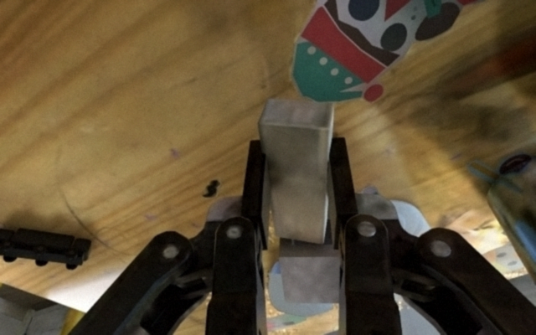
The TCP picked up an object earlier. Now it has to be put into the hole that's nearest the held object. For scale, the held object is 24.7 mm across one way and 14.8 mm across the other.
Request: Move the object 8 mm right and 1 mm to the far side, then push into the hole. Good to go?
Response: Not yet. Tilt the object's tail end 4° to the far side, pivoting on its leading end. Twist it 11° counterclockwise, as seen from its tail end. Then make that move, and guide it straight in.
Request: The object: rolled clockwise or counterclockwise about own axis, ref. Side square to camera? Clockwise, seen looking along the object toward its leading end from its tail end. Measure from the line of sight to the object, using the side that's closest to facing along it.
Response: Clockwise
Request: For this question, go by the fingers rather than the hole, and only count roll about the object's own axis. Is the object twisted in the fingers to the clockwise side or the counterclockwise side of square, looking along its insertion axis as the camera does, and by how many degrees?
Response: the clockwise side, 11 degrees
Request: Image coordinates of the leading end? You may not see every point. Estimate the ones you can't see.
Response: x=301, y=228
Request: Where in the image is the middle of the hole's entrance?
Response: x=316, y=231
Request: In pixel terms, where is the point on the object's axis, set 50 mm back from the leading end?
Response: x=298, y=162
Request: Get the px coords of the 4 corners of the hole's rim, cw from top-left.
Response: x=291, y=219, x=339, y=219, x=343, y=244, x=291, y=244
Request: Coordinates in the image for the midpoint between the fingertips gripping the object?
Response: x=297, y=156
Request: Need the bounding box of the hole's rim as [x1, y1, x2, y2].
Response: [291, 219, 343, 244]
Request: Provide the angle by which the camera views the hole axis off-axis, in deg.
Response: 35°
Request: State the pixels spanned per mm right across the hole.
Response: 1.9
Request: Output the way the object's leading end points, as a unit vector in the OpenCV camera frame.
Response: [0.10, 0.67, 0.74]
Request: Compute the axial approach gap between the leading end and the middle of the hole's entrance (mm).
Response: 4 mm
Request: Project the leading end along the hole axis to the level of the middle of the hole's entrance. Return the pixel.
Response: x=301, y=232
